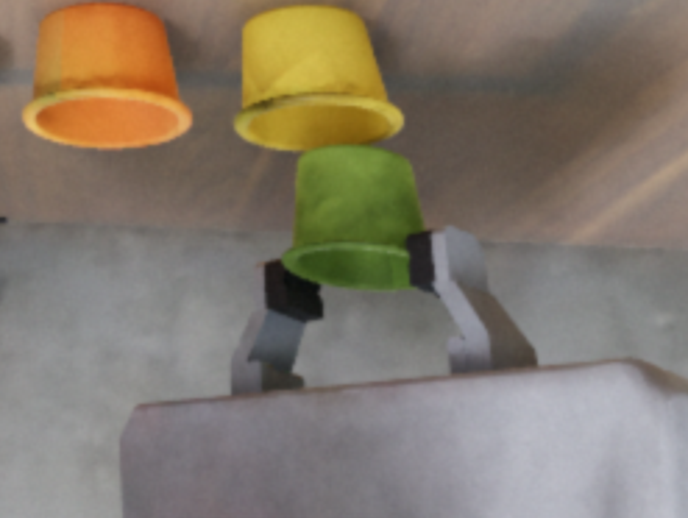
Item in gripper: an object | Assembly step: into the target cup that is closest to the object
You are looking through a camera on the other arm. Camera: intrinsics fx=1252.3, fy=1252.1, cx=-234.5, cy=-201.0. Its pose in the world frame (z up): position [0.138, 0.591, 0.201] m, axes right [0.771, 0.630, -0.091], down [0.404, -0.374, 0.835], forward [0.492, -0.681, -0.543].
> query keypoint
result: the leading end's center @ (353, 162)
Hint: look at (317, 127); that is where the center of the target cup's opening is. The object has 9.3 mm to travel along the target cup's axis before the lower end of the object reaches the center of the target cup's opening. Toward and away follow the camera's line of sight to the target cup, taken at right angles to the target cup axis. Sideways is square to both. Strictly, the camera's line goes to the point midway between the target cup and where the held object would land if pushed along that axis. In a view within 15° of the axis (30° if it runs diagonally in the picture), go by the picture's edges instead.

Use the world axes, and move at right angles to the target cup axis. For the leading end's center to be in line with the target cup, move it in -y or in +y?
-y

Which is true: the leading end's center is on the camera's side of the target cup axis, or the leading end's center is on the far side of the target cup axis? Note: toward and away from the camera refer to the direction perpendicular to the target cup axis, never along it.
Far side

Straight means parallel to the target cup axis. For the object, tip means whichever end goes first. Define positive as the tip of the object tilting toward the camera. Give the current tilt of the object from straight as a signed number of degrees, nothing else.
-3

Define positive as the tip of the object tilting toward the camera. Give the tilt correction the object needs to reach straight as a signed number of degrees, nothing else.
3

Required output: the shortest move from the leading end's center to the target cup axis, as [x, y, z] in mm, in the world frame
[-14.2, -3.8, 0.0]

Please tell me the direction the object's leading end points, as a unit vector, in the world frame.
[0.09, 0.04, -1.00]

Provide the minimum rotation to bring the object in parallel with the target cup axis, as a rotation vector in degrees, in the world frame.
[-2, 5, 0]

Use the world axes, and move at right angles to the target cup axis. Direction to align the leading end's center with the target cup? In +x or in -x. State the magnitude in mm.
-x, 14 mm

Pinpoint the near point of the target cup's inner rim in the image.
(313, 104)

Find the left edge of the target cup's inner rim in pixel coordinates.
(247, 130)

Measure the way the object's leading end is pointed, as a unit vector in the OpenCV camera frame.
[0.18, -0.81, 0.56]

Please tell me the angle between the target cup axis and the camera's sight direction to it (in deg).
71°

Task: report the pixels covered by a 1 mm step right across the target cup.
3.0

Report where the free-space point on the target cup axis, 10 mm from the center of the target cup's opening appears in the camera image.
(321, 155)

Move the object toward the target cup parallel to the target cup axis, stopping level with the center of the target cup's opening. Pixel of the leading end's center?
(349, 136)

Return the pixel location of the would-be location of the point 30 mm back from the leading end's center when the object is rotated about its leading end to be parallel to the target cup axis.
(367, 249)

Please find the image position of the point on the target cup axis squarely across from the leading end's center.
(321, 153)

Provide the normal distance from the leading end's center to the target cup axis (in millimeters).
15 mm
